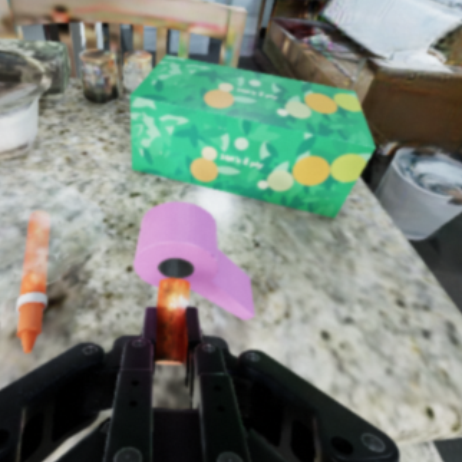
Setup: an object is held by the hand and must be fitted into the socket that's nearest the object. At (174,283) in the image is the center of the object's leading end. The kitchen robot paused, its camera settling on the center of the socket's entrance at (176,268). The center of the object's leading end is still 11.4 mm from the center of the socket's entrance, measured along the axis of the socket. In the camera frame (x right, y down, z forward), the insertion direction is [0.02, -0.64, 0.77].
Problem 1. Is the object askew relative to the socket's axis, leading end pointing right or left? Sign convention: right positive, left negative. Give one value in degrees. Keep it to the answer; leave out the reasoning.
0
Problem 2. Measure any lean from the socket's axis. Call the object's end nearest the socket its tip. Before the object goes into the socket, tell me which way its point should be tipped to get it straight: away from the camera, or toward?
Away
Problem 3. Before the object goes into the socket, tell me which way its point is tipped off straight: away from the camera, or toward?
Toward
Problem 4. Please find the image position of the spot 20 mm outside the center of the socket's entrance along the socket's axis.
(173,299)
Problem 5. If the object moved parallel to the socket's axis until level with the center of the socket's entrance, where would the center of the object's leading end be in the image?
(175,266)
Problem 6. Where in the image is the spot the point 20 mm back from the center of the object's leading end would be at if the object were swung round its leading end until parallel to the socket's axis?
(172,317)
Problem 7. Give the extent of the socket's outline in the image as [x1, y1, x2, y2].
[160, 259, 191, 277]
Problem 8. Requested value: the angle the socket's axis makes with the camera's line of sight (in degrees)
57
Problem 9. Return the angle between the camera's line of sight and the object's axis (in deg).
72
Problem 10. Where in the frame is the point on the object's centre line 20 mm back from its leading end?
(172,319)
